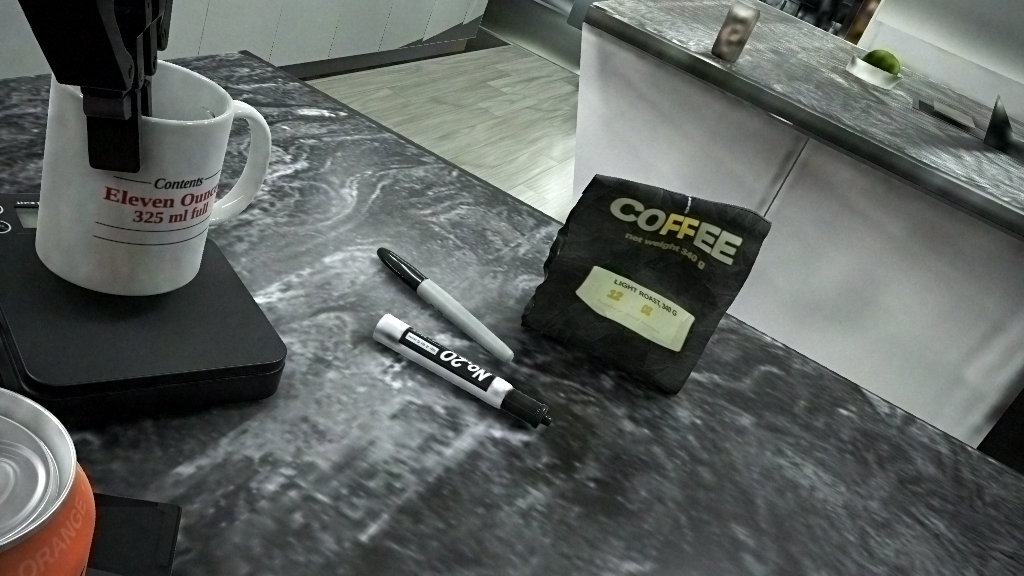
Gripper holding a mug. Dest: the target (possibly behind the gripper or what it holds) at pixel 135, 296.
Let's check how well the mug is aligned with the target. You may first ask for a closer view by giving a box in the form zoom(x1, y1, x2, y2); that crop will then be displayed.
zoom(0, 40, 520, 560)
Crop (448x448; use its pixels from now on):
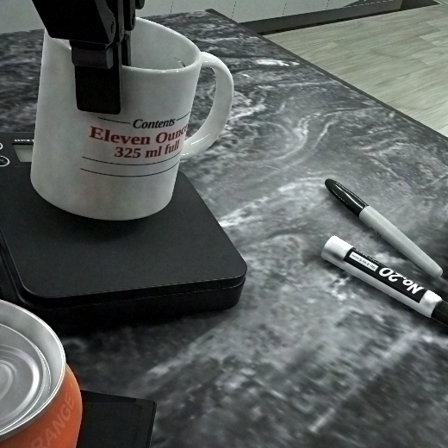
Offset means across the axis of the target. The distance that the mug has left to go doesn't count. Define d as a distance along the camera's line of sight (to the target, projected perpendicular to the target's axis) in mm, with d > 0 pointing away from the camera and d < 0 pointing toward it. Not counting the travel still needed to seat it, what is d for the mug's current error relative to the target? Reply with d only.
15
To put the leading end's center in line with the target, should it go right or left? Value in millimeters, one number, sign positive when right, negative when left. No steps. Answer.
+11
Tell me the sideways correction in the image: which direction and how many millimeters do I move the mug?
Right, 11 mm
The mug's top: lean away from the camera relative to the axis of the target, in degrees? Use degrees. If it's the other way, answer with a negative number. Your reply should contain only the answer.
+1
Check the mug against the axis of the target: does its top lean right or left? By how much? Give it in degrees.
left, 1 degree
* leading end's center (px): (103, 185)
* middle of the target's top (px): (116, 221)
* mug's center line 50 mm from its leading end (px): (115, 112)
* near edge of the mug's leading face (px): (96, 220)
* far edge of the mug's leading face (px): (110, 155)
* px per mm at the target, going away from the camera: 0.9
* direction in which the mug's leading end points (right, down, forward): [-0.33, 0.83, 0.44]
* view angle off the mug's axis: 59 degrees
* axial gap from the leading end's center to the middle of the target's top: 15 mm
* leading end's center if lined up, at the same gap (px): (120, 201)
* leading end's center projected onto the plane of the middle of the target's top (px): (99, 205)
